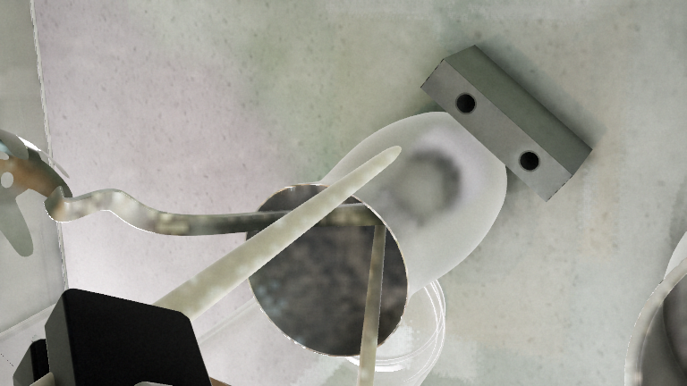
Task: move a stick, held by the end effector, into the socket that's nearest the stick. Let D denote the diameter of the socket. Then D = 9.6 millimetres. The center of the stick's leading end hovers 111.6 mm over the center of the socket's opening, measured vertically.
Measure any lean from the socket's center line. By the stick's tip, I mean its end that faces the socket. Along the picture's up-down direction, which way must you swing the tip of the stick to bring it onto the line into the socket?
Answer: Upward

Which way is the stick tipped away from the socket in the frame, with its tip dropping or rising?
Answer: dropping

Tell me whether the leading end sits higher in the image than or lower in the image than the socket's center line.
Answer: Higher

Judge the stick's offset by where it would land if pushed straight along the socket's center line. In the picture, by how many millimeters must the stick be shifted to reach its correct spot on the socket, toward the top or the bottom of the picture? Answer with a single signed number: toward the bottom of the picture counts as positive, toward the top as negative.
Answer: +5 mm

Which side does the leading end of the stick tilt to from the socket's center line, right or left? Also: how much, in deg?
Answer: Left, 10 degrees

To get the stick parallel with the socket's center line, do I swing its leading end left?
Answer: No

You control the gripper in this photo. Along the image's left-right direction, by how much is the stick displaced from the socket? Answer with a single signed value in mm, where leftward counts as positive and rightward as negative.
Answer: -9 mm

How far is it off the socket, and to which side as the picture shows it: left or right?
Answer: 9 mm to the right
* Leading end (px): (398, 148)
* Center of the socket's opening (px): (465, 103)
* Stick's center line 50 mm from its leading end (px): (366, 172)
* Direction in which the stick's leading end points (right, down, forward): [0.28, -0.21, 0.94]
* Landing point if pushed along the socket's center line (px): (482, 96)
